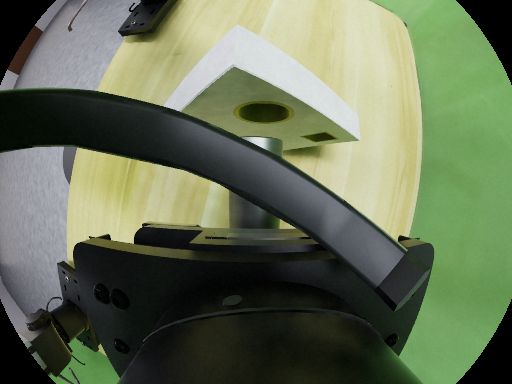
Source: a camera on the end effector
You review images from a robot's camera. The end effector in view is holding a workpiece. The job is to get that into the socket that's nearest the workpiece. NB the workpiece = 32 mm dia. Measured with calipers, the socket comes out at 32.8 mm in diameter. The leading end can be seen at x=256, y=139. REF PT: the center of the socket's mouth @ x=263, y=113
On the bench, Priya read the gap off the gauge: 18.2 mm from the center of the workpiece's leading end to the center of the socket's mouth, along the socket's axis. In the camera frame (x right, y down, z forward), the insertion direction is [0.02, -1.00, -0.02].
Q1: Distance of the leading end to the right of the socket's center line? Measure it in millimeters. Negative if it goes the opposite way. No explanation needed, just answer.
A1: -4.3
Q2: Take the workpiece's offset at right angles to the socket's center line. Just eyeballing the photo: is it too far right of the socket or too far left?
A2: It's too far left.
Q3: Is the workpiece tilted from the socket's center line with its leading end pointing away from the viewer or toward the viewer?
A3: Toward
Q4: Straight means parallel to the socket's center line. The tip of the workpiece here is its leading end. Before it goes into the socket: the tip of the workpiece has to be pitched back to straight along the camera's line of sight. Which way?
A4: Away from the lens
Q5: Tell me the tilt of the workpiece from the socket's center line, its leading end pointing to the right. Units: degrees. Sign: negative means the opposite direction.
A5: +0.2
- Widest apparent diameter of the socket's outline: 52 px
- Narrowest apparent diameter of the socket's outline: 20 px
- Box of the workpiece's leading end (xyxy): [229, 136, 283, 142]
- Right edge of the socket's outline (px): x=289, y=115
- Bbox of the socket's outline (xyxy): [237, 102, 289, 122]
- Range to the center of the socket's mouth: 12.4 cm
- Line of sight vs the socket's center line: 67.5 degrees
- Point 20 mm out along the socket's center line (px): x=263, y=144
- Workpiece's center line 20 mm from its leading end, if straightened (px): x=255, y=173
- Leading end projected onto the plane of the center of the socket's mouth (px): x=257, y=111
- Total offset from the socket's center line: 5.2 mm
